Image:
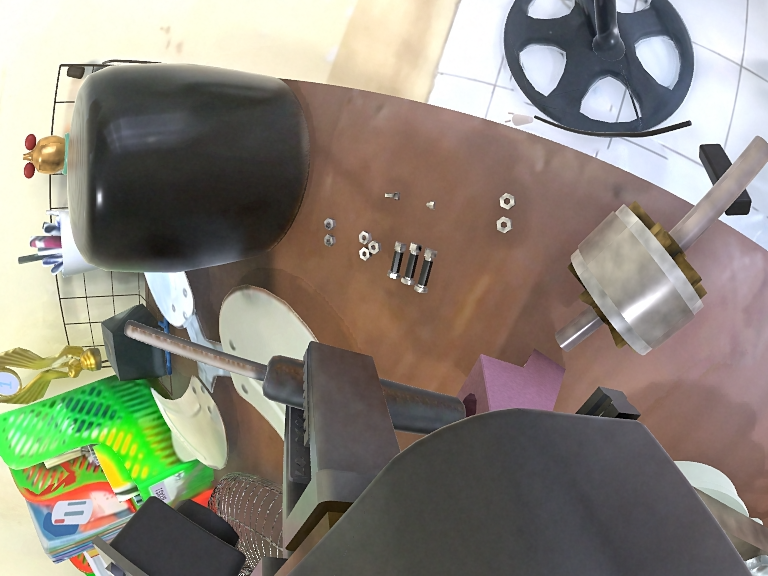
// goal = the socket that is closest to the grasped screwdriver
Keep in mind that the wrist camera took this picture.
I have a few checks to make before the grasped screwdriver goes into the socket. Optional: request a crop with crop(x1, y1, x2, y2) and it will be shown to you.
crop(360, 340, 510, 490)
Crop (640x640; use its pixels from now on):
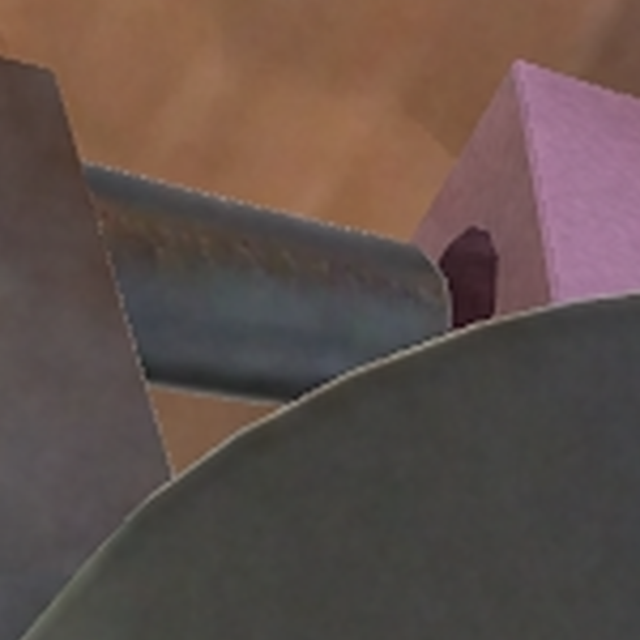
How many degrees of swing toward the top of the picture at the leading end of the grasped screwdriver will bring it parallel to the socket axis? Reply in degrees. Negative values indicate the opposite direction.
-5
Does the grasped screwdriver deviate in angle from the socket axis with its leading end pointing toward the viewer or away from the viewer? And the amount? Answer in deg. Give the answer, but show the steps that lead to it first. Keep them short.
If it were straight, the grasped screwdriver would be seen about 71° from end-on
It's seen about 55° from end-on
Its rear end leans 71 - 55 = 16° toward the viewer, so its leading end points away from the viewer
Answer: Away, 16 deg
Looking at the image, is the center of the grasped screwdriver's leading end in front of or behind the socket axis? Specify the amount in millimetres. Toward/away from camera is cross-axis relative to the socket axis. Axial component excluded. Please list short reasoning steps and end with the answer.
Leading end at [410, 333], socket at [443, 338]
Gap along the axis ≈ 1.9 mm
Pushed straight in, it lands at [428, 338]
Its miss has a component of 14.7 px away from the viewer
Scale that way ≈ 3.4 px/mm
Offset = 14.7 / 3.4 = 4.3 mm
Answer: Behind, 4.3 mm
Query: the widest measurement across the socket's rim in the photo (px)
233 px
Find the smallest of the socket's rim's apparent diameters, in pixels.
79 px
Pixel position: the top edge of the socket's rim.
[477, 225]
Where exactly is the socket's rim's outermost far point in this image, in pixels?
[407, 328]
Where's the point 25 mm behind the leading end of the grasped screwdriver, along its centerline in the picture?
[187, 292]
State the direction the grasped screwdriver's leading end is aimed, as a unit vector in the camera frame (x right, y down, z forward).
[0.90, 0.31, 0.31]
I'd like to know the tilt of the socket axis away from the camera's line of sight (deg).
70 deg
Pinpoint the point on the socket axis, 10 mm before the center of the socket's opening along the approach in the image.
[348, 311]
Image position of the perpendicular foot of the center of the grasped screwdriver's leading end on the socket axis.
[425, 333]
